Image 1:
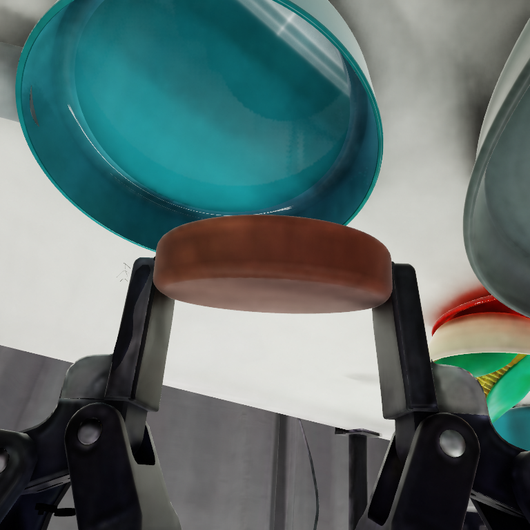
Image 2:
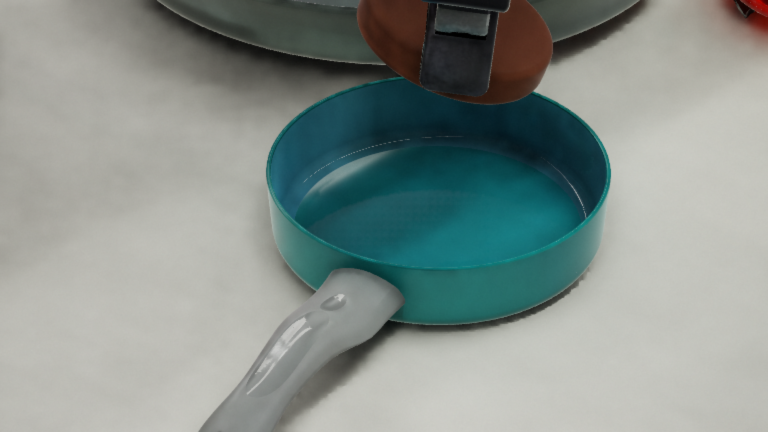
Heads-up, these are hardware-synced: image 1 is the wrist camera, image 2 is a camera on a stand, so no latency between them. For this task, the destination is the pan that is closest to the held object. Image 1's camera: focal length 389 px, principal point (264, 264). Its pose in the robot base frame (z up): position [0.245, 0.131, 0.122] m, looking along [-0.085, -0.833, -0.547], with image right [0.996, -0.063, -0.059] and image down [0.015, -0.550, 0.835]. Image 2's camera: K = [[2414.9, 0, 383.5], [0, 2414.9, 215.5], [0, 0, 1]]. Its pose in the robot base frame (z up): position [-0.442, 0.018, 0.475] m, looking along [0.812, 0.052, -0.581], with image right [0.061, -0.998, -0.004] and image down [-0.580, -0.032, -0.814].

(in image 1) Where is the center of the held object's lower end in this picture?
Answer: (275, 253)
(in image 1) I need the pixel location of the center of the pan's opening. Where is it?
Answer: (205, 170)
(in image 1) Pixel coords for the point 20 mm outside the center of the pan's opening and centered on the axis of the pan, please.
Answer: (195, 217)
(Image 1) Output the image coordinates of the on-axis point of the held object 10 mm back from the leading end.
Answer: (273, 287)
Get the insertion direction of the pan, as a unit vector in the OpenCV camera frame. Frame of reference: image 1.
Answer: [0.06, -0.84, 0.55]
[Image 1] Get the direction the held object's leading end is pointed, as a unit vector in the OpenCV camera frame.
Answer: [0.05, -0.97, 0.24]
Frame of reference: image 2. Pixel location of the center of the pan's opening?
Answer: (438, 166)
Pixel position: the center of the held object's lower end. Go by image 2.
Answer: (448, 45)
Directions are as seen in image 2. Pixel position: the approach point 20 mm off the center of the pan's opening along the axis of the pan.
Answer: (438, 115)
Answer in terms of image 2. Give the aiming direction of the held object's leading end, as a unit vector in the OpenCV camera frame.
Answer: [-0.33, 0.75, 0.58]
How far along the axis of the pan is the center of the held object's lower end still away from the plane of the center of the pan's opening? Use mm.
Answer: 31.6 mm
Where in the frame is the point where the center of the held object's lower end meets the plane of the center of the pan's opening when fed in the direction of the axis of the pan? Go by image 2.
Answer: (447, 125)
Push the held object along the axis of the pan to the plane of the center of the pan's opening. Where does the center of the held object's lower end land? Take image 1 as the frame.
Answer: (279, 174)
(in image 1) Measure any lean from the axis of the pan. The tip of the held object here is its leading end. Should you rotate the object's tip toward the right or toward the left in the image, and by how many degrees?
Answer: Toward the right, 3°
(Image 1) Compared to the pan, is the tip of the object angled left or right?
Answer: Left.
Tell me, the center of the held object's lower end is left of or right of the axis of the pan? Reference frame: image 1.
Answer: right
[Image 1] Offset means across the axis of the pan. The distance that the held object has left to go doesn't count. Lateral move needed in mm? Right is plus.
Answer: -24.4 mm
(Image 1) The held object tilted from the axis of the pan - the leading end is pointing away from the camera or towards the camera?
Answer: towards
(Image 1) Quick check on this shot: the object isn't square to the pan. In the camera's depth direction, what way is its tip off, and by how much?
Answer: Toward the camera, 19°
